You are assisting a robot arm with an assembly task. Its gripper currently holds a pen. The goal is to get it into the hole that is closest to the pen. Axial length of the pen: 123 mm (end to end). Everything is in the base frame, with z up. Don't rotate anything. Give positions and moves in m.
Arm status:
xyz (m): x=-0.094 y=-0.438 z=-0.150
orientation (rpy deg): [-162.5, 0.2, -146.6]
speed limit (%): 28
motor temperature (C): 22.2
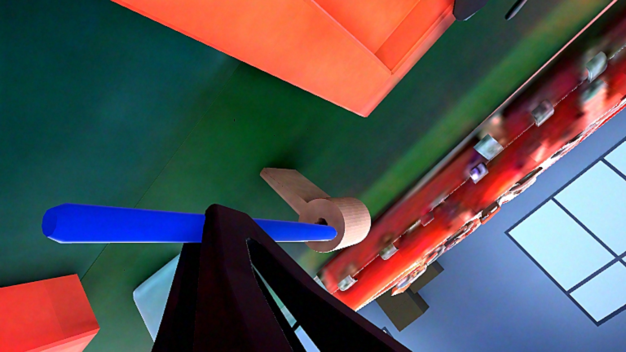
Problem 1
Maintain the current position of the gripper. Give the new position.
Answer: x=-0.094 y=-0.438 z=-0.150
